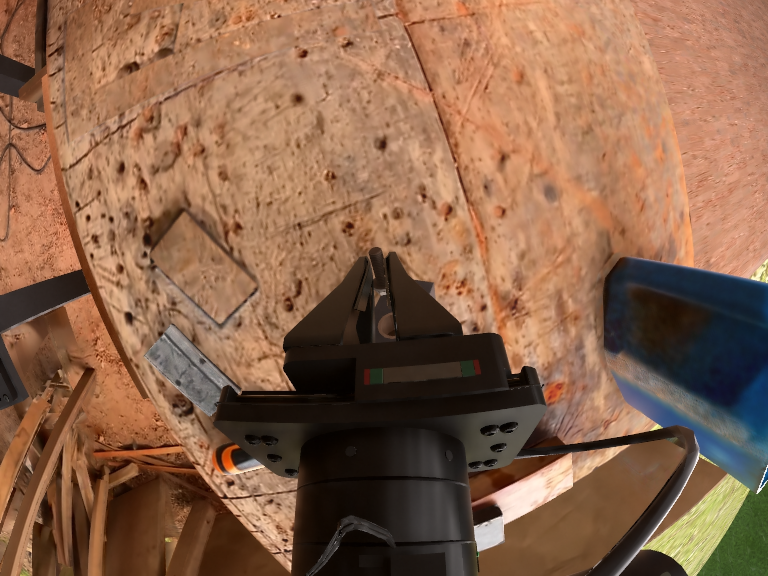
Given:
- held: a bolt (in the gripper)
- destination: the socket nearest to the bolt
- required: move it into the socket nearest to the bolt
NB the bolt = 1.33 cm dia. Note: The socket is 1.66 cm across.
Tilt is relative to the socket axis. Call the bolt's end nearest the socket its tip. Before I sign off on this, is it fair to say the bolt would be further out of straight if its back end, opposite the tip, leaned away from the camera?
Yes
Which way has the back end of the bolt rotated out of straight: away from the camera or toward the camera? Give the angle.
Away from the camera, 8°
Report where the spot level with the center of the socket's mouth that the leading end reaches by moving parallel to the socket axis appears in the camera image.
(393, 324)
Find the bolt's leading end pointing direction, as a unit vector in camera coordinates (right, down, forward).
[0.20, 0.76, 0.61]
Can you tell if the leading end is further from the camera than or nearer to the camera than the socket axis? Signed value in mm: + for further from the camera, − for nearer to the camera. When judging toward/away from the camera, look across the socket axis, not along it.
0.6
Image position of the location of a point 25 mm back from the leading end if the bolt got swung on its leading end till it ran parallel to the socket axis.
(376, 256)
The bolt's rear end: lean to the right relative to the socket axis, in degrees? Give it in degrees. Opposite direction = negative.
0
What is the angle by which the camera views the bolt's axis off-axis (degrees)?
52°
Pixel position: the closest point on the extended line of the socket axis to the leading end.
(385, 291)
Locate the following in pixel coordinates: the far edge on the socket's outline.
(391, 314)
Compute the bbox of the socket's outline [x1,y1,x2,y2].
[380, 314, 407, 336]
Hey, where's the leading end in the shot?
(385, 290)
